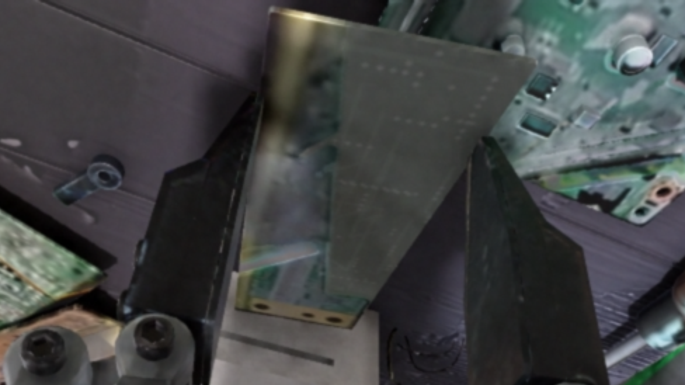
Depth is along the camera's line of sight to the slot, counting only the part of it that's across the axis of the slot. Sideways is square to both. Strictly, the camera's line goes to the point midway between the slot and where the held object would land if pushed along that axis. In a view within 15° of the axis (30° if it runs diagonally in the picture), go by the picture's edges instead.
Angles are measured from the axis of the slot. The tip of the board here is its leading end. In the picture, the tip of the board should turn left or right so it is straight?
left
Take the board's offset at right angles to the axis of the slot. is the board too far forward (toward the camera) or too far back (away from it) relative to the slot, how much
too far back, 5 mm
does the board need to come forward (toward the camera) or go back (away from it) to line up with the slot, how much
forward, 5 mm
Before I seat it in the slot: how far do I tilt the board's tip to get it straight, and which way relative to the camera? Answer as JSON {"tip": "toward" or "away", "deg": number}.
{"tip": "toward", "deg": 21}
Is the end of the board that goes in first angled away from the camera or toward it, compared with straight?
away
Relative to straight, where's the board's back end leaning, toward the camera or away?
It's leaning toward the camera.
